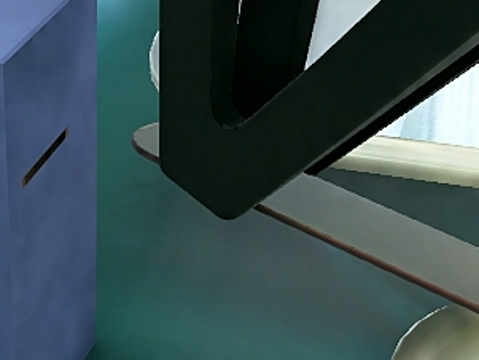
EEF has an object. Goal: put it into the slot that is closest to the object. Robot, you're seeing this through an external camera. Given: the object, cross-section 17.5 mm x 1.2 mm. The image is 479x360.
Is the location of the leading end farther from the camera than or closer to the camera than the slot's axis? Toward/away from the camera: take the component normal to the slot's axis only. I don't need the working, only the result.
closer
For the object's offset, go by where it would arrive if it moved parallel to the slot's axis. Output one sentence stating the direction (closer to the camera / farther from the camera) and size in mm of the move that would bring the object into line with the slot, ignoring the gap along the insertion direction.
Move it 2.4 mm farther from the camera.
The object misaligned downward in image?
No
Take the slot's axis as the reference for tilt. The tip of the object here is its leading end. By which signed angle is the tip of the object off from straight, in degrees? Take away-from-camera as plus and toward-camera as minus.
+12°
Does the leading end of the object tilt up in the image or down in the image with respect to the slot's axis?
up
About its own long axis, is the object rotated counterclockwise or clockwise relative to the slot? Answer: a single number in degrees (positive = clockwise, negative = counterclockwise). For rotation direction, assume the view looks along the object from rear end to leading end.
9
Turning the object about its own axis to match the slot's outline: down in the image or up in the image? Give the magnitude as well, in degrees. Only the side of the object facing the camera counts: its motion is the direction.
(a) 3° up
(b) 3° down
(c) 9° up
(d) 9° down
d
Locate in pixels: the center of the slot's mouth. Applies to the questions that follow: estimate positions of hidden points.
[45, 156]
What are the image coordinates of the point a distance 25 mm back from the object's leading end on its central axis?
[276, 188]
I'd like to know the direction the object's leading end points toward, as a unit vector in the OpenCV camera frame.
[-0.75, -0.39, 0.54]
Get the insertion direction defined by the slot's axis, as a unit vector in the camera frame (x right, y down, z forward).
[-0.91, -0.18, 0.38]
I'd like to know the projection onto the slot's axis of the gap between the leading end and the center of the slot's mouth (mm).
17.1
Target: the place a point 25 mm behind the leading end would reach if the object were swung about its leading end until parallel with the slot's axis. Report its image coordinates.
[296, 155]
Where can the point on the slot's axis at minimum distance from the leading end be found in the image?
[140, 174]
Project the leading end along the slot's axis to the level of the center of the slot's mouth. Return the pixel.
[49, 111]
